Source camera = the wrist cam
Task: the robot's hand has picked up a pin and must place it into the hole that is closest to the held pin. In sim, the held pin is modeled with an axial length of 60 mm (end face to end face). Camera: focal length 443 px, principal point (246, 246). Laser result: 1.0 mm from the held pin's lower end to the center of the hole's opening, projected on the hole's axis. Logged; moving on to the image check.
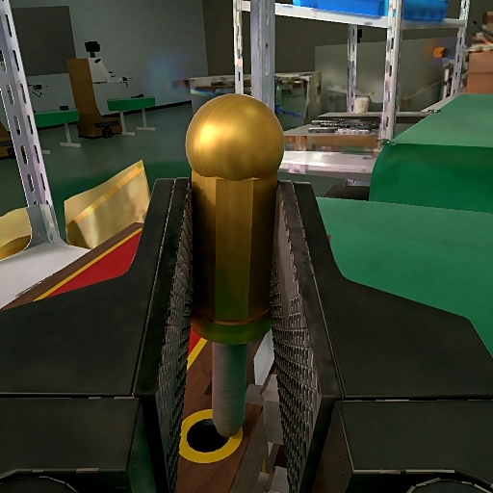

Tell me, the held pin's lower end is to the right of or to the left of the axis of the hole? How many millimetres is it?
3.7 mm right
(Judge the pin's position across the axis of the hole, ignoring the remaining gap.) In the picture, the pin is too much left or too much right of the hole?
Too much right
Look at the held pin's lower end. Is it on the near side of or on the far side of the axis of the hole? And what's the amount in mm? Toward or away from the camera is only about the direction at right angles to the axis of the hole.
0.5 mm to the near side
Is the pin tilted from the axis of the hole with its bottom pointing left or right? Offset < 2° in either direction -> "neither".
Left
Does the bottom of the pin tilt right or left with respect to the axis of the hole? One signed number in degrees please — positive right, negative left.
-5
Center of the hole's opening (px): (208, 434)
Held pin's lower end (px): (228, 429)
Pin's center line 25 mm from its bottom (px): (230, 315)
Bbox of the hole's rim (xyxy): [189, 419, 227, 449]
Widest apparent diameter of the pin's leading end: 27 px
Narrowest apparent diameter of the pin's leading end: 20 px
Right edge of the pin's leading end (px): (241, 428)
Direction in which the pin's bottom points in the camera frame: [-0.04, 0.92, 0.39]
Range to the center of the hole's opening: 9.1 cm
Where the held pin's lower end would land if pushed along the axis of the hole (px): (228, 433)
